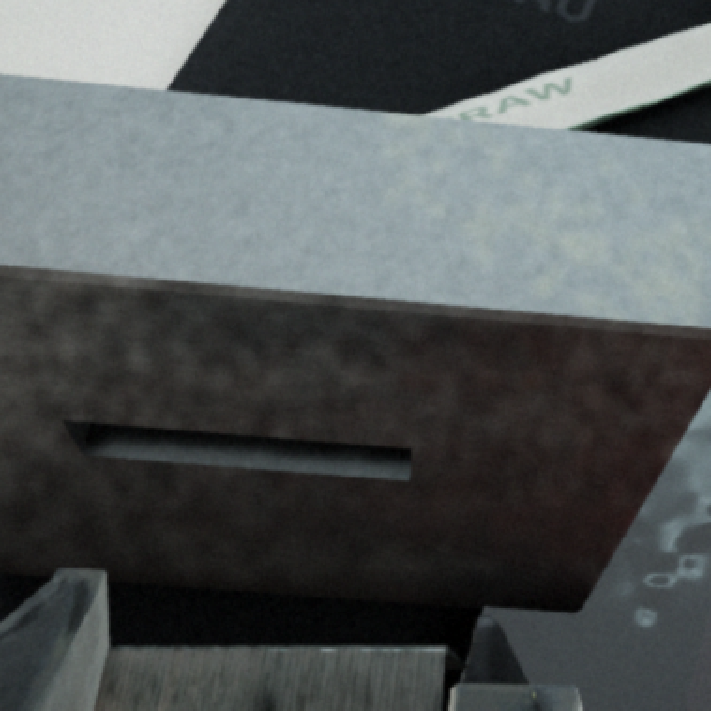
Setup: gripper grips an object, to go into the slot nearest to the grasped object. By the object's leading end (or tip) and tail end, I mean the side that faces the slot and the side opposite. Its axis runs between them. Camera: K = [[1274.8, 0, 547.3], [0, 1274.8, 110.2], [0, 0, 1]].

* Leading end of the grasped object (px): [276, 653]
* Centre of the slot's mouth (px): [243, 452]
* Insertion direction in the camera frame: [0.05, -0.83, 0.56]
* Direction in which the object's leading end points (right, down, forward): [0.05, -0.81, 0.59]
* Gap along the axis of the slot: 22.4 mm
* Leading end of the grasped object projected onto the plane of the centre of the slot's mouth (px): [318, 385]
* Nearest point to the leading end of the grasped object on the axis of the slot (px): [199, 690]
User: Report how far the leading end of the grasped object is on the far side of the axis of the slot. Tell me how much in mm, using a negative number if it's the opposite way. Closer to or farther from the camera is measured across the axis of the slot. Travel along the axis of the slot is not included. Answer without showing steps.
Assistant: -21.1
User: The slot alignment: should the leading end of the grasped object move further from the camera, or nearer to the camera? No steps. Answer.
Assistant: Further
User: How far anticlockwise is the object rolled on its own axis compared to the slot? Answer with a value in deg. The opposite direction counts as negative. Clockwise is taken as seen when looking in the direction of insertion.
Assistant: +19
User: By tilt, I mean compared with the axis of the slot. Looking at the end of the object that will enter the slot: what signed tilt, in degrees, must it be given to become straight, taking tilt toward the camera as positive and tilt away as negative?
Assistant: 2°
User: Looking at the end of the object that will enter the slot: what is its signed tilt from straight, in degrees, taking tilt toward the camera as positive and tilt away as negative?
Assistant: -2°
